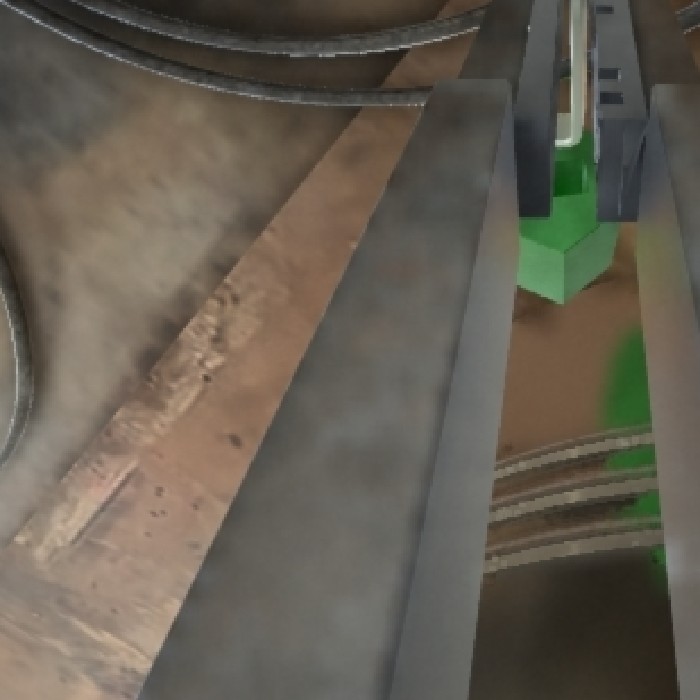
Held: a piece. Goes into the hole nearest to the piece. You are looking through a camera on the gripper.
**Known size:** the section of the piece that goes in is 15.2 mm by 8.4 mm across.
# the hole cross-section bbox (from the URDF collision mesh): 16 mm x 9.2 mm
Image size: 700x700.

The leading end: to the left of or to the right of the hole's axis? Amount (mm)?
1 mm left
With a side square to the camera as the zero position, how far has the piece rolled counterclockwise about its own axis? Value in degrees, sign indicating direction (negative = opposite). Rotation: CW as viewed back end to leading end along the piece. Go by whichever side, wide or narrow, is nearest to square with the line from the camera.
-10
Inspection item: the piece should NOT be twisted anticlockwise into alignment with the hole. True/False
False
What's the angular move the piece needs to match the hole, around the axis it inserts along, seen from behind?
15 degrees counterclockwise
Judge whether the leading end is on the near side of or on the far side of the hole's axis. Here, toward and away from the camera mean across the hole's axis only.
far side
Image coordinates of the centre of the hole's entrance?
[554, 179]
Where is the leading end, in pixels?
[549, 132]
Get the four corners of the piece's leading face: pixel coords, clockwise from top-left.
[524, 115], [578, 119], [574, 150], [518, 145]
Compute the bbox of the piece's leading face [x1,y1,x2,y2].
[518, 115, 578, 150]
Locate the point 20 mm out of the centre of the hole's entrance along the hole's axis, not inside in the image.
[553, 138]
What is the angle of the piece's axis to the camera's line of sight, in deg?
38
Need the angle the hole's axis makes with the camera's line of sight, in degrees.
25
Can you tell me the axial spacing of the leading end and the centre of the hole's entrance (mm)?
17
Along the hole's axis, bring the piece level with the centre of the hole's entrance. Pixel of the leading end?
[550, 167]
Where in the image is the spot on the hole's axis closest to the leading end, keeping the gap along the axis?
[553, 144]
